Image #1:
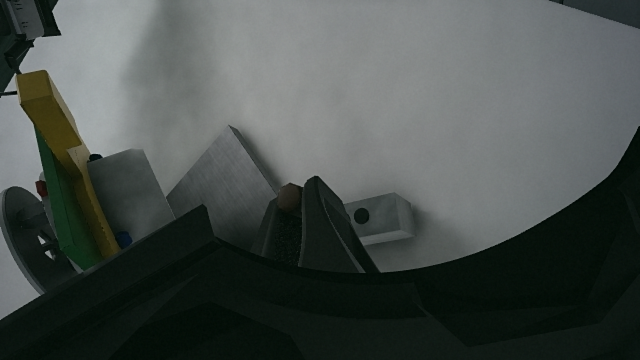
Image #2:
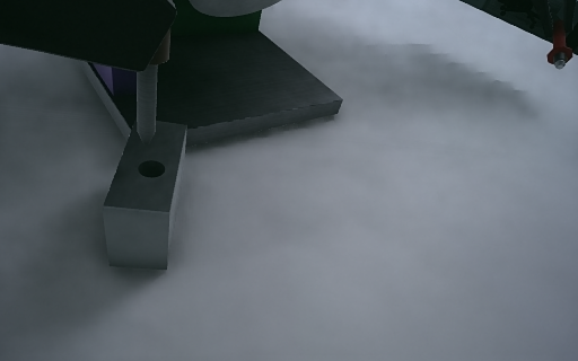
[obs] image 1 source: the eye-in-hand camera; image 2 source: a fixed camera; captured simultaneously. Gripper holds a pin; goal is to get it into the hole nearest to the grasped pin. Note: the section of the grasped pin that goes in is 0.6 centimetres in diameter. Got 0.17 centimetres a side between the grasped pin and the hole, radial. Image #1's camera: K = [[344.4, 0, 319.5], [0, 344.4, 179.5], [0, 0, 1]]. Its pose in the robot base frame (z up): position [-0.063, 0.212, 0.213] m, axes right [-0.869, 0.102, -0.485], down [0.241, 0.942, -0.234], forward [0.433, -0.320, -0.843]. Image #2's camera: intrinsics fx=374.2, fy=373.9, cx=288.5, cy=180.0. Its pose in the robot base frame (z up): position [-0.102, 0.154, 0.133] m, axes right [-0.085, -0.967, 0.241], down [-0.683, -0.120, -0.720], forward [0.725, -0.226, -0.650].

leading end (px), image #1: [349, 220]
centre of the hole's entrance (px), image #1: [361, 216]
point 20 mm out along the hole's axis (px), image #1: [346, 210]
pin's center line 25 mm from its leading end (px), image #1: [328, 212]
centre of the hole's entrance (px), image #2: [151, 168]
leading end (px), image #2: [146, 143]
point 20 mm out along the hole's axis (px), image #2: [151, 124]
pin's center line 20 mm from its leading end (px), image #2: [146, 96]
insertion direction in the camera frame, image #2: [-0.24, 0.72, 0.65]
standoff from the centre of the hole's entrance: 7.8 mm
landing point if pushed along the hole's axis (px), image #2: [146, 160]
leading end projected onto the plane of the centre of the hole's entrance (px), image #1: [355, 222]
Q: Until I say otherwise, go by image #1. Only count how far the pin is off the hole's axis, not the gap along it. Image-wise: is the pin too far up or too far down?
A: Too far down
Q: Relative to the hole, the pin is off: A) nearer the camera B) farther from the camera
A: B
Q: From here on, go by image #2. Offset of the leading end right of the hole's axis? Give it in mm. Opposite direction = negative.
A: -1.9
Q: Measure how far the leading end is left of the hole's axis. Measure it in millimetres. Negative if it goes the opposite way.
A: 1.9
